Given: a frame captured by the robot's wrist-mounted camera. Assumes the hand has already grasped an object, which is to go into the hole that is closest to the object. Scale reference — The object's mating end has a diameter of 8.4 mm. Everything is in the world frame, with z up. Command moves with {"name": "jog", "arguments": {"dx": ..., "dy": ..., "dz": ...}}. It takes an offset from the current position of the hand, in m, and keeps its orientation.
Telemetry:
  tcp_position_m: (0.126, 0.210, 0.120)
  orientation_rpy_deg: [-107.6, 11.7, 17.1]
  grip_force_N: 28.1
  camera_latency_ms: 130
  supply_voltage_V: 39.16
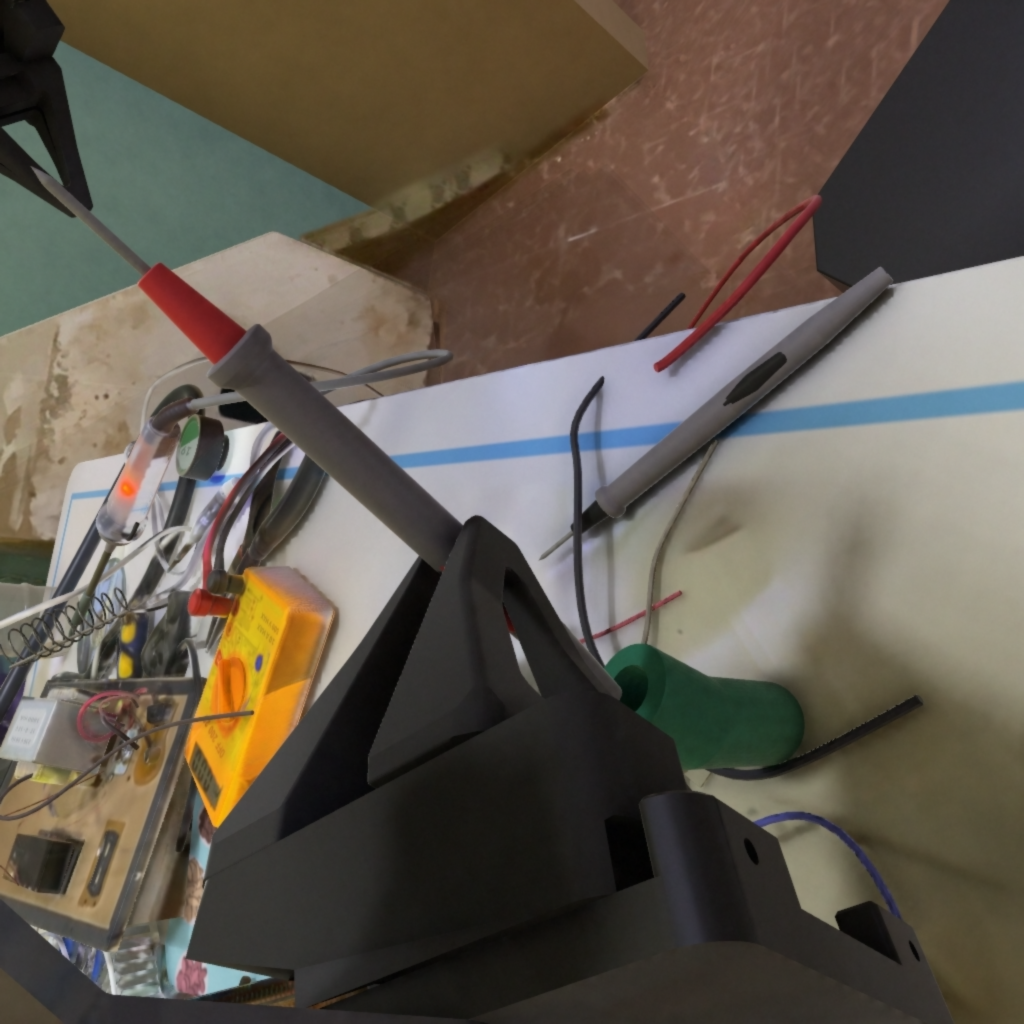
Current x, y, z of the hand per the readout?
(0.126, 0.210, 0.120)

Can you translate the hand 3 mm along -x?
{"name": "jog", "arguments": {"dx": -0.003, "dy": 0.000, "dz": 0.000}}
